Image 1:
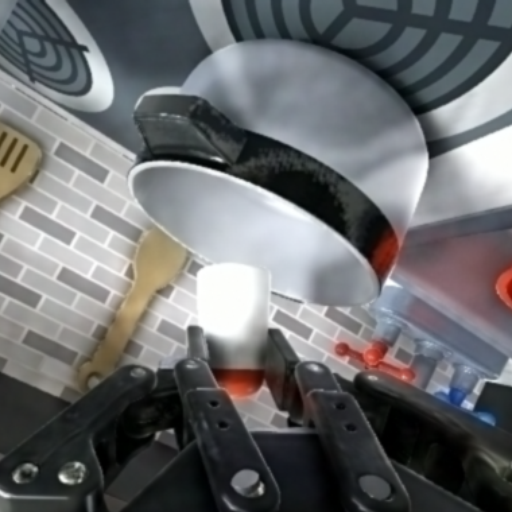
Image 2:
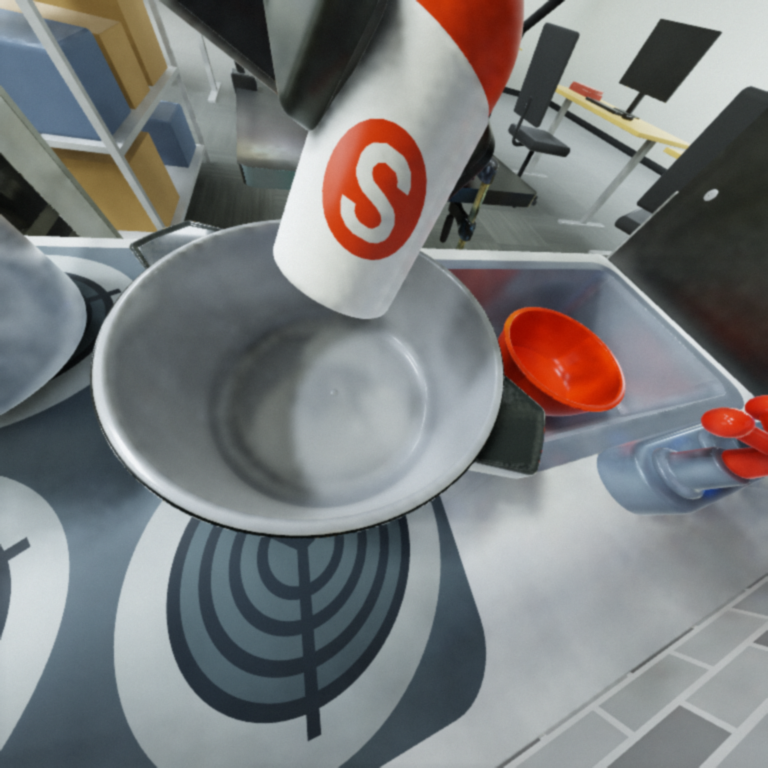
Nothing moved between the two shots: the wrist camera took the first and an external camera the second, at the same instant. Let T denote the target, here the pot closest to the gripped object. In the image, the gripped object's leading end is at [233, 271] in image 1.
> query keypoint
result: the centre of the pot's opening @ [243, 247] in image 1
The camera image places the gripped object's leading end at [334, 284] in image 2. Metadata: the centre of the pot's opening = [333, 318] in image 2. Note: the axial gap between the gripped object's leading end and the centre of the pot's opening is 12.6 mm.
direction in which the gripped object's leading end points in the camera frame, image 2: [-0.51, 0.64, 0.58]
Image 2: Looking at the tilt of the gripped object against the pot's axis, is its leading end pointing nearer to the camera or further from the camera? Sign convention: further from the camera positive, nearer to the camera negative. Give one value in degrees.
-14
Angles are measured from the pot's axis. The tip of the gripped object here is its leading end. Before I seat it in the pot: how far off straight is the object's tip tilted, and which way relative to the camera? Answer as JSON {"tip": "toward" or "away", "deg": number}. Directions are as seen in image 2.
{"tip": "toward", "deg": 14}
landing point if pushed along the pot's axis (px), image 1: [245, 248]
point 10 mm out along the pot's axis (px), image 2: [333, 294]
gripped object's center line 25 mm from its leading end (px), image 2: [375, 189]
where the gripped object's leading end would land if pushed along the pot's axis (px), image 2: [334, 315]
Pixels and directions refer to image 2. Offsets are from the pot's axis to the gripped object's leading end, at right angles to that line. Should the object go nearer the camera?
Yes
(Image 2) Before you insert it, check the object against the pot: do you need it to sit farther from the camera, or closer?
Closer
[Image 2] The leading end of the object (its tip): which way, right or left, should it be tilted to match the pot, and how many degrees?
Right, 22°
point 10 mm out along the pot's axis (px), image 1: [233, 266]
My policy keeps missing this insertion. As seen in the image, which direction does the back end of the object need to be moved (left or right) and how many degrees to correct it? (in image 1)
Left, 26 degrees
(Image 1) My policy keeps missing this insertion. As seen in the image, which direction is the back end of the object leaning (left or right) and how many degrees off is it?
Right, 26 degrees
